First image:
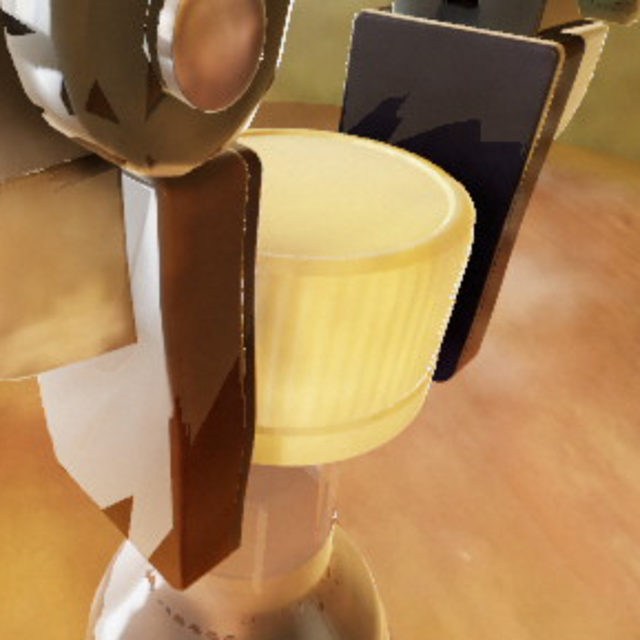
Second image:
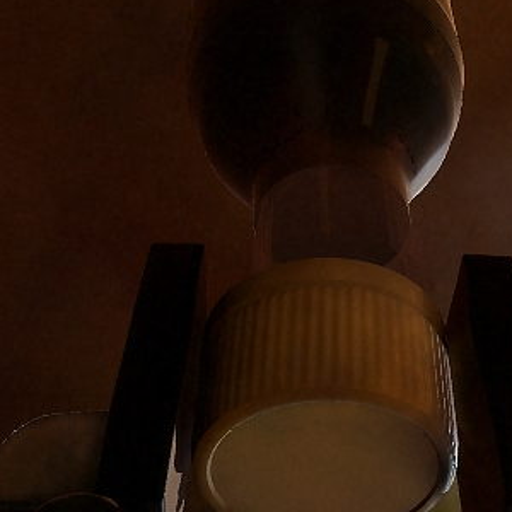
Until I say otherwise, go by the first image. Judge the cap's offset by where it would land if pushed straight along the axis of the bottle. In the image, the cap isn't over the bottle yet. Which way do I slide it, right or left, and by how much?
Left, 4.1 mm

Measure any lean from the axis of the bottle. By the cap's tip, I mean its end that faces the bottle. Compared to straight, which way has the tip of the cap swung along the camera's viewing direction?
Toward the camera
